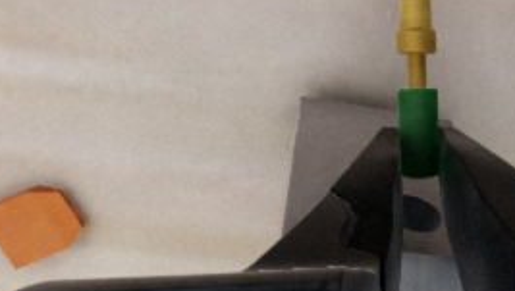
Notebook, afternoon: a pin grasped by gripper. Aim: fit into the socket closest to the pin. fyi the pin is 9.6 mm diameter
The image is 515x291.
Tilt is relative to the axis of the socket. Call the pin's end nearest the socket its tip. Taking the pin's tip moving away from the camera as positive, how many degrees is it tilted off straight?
-14.2°
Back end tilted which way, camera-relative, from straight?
Away from the camera.
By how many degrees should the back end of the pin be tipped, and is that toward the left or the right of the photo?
17.2°, toward the right.
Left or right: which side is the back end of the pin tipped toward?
Left
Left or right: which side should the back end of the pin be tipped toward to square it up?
Right
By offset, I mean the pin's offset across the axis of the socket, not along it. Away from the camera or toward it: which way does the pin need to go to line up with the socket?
away
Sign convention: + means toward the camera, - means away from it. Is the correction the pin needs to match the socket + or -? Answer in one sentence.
The correction is -.
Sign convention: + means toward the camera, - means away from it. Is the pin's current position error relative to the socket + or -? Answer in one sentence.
The error is +.
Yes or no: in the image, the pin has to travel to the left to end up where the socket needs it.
No
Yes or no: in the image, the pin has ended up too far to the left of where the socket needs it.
Yes
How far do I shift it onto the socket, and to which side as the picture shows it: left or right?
1.2 mm to the right
